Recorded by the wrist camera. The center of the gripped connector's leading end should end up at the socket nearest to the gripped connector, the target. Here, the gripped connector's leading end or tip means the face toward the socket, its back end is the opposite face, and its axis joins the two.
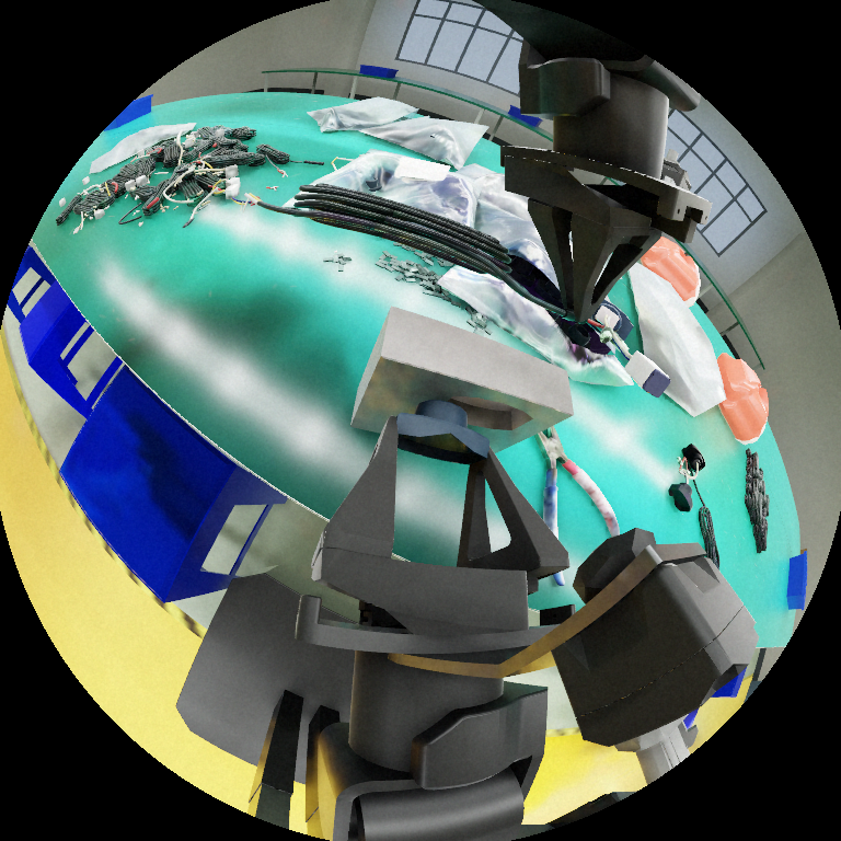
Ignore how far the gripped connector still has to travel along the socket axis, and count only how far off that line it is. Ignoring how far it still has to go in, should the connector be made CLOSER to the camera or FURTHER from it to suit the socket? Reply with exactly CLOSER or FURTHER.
FURTHER
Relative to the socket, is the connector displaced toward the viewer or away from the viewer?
Toward the viewer
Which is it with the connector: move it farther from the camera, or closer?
Move it farther from the camera, 15.4 mm.
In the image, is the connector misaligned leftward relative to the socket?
Yes
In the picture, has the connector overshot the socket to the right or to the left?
It has overshot to the left.
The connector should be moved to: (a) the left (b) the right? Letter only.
b
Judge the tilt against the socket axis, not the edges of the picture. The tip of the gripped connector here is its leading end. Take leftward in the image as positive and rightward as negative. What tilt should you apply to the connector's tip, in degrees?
5°
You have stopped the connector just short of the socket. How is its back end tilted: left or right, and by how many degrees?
Left, 5°
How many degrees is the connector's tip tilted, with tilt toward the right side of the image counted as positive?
5°
